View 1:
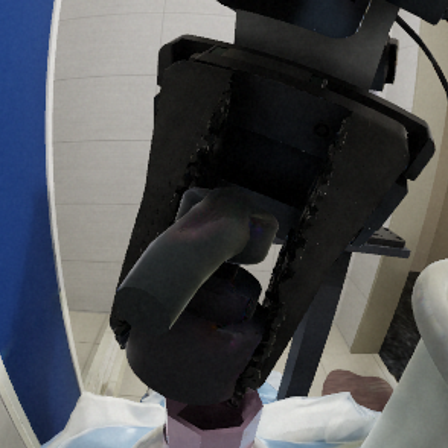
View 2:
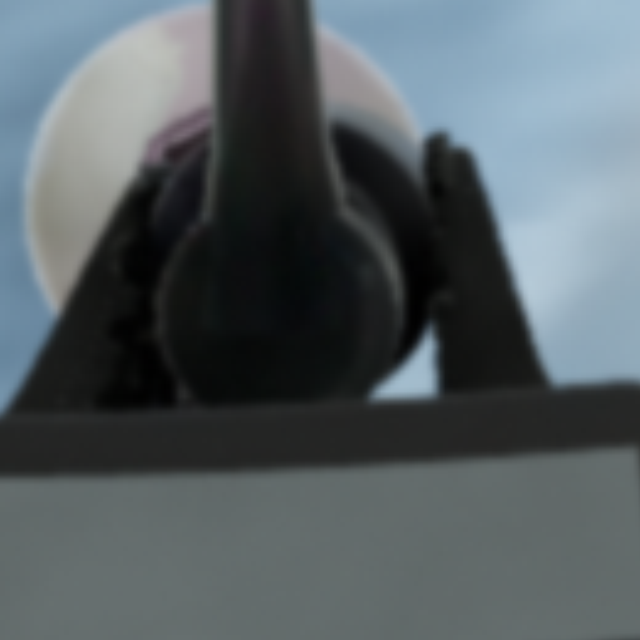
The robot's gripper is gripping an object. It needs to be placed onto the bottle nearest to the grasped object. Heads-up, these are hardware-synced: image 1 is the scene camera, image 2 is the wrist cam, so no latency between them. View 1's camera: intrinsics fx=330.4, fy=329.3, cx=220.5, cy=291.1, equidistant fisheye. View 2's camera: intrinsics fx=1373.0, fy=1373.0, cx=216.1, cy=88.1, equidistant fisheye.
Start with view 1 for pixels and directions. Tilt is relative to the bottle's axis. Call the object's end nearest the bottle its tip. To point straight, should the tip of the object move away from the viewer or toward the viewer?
away
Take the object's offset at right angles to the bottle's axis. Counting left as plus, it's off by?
7.3 mm
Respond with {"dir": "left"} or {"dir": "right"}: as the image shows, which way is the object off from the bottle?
{"dir": "left"}
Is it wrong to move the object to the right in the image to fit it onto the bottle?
No
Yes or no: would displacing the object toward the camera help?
Yes
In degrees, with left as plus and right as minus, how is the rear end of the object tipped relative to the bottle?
-14°
